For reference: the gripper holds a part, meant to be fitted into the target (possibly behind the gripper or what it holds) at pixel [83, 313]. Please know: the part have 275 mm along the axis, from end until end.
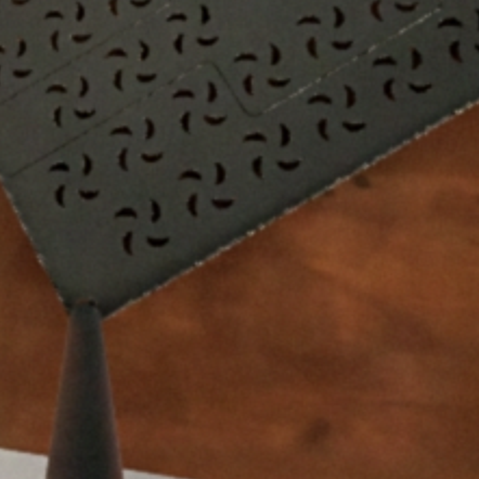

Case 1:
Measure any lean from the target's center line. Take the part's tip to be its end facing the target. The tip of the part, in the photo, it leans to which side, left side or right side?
left
